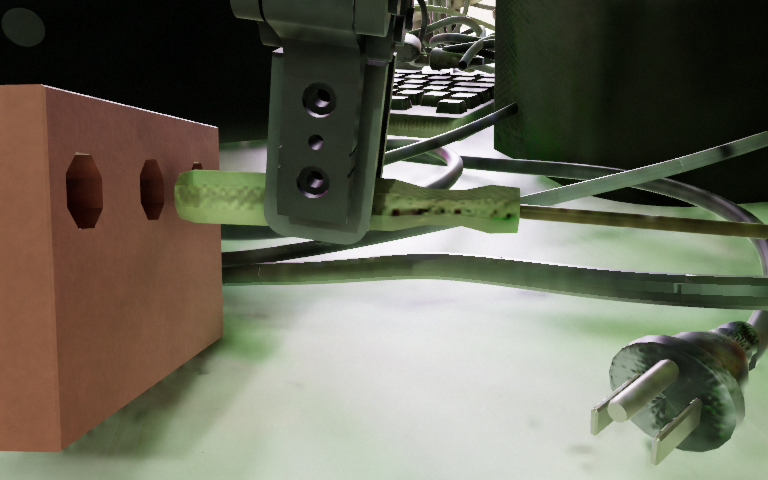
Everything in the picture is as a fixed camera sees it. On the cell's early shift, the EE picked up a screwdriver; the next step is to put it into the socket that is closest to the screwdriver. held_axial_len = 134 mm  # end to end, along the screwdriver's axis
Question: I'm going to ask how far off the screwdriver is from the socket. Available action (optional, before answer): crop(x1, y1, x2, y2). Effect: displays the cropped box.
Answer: crop(110, 90, 300, 280)
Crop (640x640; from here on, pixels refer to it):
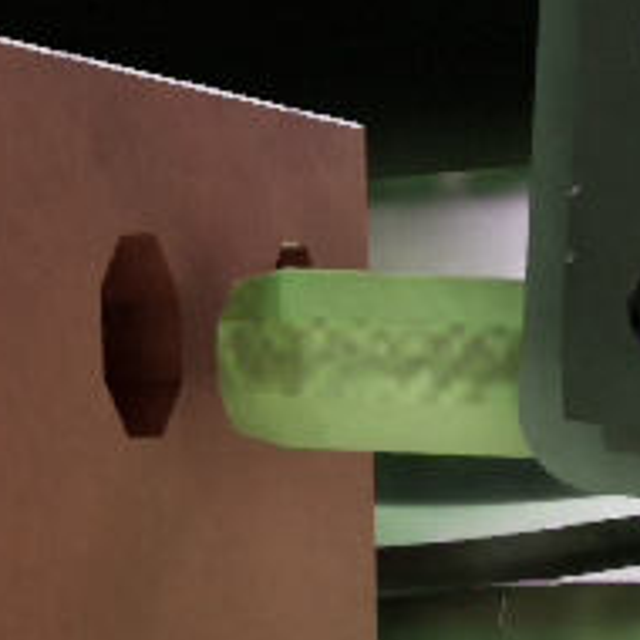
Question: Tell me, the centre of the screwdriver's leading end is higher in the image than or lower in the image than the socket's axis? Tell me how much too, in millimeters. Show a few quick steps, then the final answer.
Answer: Leading end at [243, 356], socket at [143, 334]
Gap along the axis ≈ 3.0 mm
Pushed straight in, it lands at [200, 356]
Its miss has a component of 22.2 px toward the bottom of the picture
Scale that way ≈ 15.23 px/mm
Offset = 22.2 / 15.23 = 1.5 mm
Answer: Lower, 1.5 mm
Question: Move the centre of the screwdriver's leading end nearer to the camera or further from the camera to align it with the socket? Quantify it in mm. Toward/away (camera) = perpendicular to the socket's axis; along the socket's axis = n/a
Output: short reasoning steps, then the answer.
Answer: Leading end at [243, 356], socket at [143, 334]
Gap along the axis ≈ 3.0 mm
Pushed straight in, it lands at [200, 356]
Its miss has a component of 56.8 px further from the camera
Scale that way ≈ 5.95 px/mm
Offset = 56.8 / 5.95 = 9.5 mm
Answer: Nearer, 9.5 mm
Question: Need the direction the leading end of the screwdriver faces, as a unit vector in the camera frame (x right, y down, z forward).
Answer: [-1.00, -0.04, 0.09]
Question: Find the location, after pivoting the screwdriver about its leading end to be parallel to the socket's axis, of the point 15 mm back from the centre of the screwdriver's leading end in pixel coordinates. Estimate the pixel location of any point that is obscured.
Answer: [461, 355]
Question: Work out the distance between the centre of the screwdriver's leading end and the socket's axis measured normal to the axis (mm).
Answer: 9.7 mm
